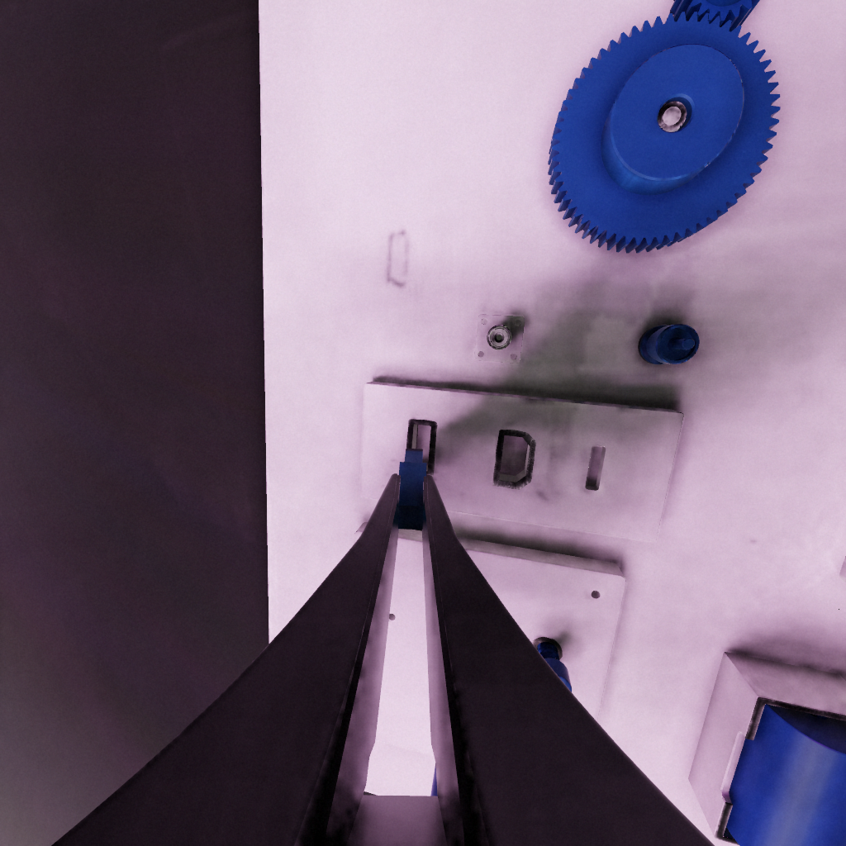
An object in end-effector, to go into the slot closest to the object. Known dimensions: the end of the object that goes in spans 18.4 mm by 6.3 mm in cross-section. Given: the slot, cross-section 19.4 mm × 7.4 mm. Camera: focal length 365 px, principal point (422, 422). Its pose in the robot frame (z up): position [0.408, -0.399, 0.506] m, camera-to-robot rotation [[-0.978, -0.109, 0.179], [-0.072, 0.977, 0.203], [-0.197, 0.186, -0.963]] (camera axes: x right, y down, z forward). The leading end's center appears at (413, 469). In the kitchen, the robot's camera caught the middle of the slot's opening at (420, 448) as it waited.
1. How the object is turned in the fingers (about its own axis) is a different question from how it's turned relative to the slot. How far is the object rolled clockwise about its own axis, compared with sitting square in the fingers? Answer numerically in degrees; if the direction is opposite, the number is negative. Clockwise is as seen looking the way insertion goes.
0

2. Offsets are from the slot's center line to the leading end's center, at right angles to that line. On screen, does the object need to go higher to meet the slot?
Yes

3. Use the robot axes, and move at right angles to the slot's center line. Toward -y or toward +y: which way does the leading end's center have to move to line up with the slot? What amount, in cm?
0.58 cm -y

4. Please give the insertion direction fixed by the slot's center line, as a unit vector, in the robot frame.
[0.00, 0.00, -1.00]

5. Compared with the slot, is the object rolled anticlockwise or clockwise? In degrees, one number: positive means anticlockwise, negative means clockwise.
+1

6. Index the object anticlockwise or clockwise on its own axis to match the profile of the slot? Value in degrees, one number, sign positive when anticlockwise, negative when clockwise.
-1

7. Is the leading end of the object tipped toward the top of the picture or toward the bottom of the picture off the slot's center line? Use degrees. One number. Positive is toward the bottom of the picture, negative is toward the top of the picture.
-16

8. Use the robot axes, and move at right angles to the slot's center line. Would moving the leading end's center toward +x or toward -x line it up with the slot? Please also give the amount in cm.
0.01 cm -x

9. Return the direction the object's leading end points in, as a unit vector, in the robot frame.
[0.19, -0.27, -0.94]

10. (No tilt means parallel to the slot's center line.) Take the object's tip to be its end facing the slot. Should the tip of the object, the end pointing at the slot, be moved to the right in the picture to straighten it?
Yes

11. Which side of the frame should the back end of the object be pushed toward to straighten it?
Left

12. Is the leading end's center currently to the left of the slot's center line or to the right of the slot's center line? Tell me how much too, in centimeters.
0.05 cm left

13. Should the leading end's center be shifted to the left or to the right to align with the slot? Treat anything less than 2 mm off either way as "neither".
neither

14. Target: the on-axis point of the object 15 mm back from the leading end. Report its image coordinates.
(412, 494)

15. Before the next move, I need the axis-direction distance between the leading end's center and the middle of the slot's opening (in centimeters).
0.98

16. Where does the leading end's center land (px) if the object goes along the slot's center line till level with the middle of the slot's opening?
(419, 462)
